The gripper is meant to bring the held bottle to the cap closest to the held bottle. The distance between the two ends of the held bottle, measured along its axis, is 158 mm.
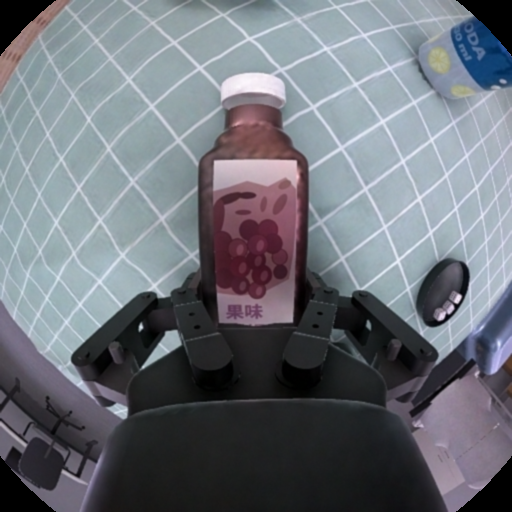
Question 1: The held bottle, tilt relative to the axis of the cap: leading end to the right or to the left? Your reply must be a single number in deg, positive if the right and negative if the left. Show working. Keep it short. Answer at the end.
Leading end at [253, 116]
50 mm back along its center line: [253, 193]
If it were straight, that would be at [254, 193]
The difference has a component of 0.7 px to the left
At about 1.64 px/mm, that's 0.7 / 1.64 = 0.4 mm
Its back end leans asin(0.4 / 50) = 0° that way
=> 0

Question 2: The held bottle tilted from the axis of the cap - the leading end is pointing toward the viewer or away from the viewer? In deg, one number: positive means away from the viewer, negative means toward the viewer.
9
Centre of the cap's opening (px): [253, 103]
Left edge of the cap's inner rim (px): [224, 104]
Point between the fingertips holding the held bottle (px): [253, 279]
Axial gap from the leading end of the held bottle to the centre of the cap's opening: 9.6 mm
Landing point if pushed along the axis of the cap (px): [253, 102]
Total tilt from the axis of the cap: 9 degrees
